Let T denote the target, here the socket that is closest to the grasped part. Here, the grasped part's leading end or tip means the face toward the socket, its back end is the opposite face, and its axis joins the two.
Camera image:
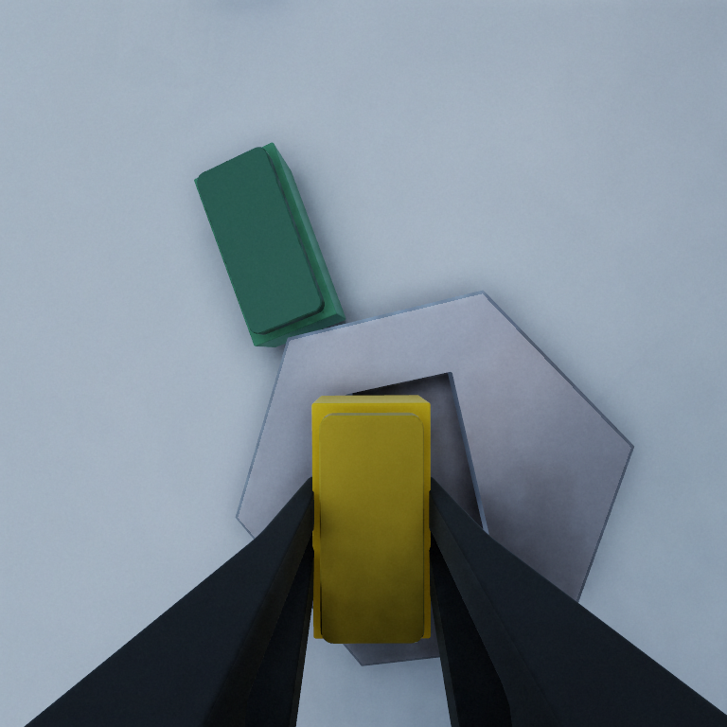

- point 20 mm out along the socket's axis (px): [423, 512]
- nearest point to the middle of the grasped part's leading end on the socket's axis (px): [420, 487]
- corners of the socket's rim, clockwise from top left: [344, 394], [451, 371], [499, 579], [390, 594]
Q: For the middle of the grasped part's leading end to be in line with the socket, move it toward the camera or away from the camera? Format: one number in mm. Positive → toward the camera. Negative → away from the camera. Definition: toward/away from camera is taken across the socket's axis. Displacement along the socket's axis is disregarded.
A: 4.2
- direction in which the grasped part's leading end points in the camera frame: [0.00, -0.02, 1.00]
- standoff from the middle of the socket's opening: 2.3 mm
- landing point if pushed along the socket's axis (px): [371, 491]
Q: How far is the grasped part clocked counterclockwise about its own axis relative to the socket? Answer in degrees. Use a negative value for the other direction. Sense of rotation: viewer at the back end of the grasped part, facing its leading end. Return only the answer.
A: -13
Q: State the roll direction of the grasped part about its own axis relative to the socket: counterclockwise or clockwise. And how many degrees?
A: clockwise, 13°
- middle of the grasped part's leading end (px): [370, 494]
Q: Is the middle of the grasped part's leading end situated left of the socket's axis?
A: yes
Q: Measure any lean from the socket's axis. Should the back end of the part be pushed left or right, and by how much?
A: Left, 7°
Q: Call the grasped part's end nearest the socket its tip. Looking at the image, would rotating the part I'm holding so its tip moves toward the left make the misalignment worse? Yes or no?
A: Yes
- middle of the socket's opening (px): [420, 485]
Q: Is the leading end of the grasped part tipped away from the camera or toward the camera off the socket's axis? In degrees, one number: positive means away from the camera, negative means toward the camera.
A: 1
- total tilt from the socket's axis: 7°
